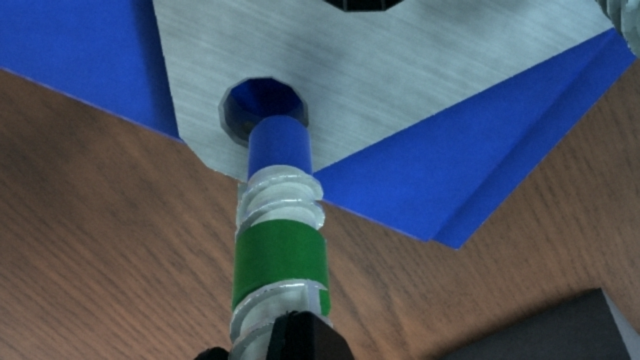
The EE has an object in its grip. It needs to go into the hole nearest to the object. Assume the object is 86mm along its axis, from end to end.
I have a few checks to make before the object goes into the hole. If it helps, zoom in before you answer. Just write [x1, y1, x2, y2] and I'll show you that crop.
[110, 60, 390, 340]
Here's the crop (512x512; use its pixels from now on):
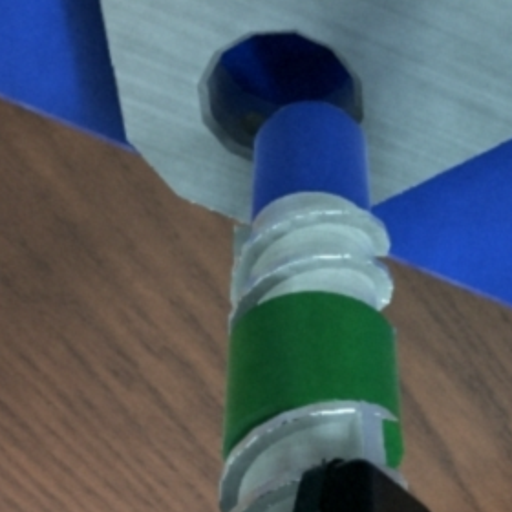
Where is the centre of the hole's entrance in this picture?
[281, 101]
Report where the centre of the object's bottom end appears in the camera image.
[310, 134]
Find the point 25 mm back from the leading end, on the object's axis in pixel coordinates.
[311, 261]
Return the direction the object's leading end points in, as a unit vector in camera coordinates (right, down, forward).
[-0.05, -0.70, 0.72]
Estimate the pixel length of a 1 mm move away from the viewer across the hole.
5.9
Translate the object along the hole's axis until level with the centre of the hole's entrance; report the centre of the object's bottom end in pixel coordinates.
[311, 123]
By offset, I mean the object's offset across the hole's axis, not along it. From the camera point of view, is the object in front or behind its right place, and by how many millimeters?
Behind, 3.1 mm
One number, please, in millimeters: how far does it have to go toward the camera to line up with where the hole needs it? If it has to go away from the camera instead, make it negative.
+3.1 mm
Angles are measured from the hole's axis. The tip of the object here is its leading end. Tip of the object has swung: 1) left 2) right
1
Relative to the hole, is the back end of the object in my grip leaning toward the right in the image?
Yes
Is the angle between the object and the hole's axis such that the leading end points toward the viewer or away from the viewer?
Toward
